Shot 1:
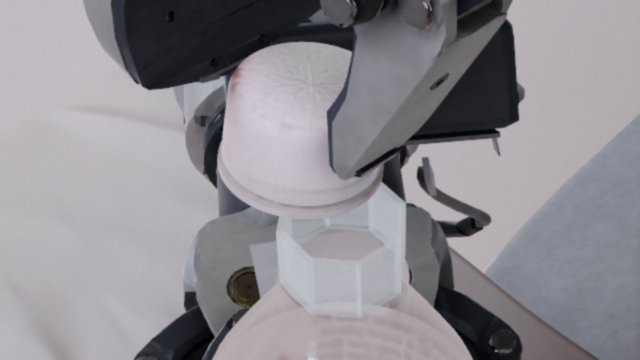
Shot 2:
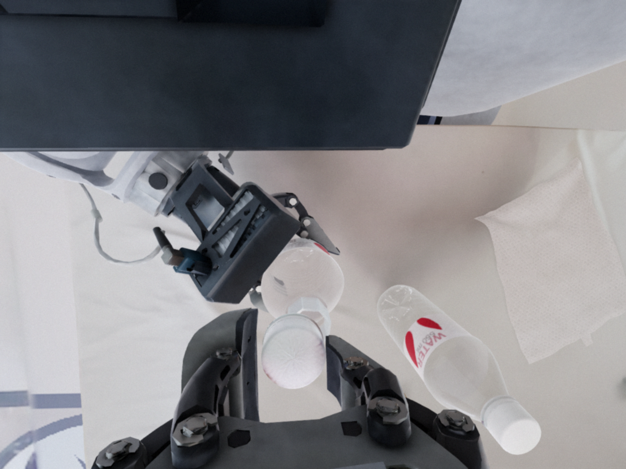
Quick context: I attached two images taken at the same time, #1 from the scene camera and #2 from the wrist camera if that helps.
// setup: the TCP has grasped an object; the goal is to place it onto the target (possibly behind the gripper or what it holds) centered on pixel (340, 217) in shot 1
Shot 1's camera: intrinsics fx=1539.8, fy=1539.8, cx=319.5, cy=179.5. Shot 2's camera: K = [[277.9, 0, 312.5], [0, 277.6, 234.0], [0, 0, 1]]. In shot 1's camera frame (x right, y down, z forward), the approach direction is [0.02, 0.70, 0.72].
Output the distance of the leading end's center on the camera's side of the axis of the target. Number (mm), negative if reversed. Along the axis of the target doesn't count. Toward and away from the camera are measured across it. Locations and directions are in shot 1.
-5.6
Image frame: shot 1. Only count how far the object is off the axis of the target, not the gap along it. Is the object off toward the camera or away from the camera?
away from the camera
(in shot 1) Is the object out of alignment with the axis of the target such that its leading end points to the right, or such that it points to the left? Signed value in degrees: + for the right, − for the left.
-6
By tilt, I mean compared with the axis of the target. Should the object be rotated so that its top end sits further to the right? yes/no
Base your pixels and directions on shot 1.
no
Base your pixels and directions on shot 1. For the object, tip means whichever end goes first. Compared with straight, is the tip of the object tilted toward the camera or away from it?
The tip is tilted 6° toward the camera.
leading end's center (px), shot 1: (300, 164)
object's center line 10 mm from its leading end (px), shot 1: (304, 125)
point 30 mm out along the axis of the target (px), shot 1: (338, 109)
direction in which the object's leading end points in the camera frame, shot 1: [-0.08, 0.76, 0.64]
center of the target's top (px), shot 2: (308, 329)
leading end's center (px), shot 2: (293, 342)
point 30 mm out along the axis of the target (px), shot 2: (313, 361)
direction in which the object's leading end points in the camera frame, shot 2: [-0.08, -0.04, 1.00]
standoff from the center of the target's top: 10.1 mm
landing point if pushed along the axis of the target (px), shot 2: (293, 333)
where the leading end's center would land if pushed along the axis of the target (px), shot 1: (302, 198)
